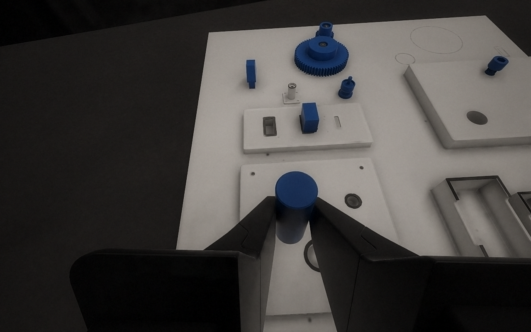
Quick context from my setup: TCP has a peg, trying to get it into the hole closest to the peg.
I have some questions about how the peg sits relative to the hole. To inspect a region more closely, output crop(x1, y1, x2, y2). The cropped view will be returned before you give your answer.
crop(220, 160, 350, 290)
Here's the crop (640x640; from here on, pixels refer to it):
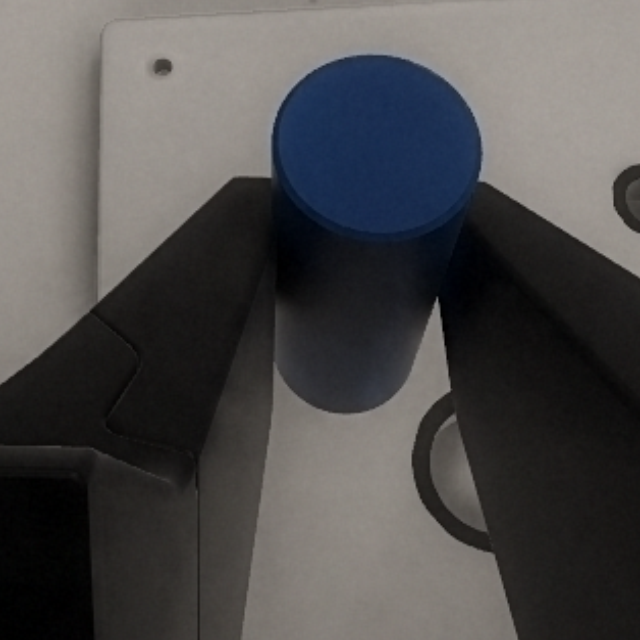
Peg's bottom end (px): (342, 342)
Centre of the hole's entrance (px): (492, 466)
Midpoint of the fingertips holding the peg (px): (341, 230)
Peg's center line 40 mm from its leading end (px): (366, 192)
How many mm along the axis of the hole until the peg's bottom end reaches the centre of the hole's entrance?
Can't tell exactly from nearly end-on: roughly 36 to 55 mm. A look from the side would settle it.
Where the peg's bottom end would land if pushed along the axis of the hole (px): (329, 424)
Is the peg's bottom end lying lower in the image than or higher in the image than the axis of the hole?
Higher
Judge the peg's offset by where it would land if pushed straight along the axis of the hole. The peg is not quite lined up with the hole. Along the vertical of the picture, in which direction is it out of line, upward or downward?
Upward
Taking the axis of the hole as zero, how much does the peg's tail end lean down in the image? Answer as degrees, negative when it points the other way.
-1
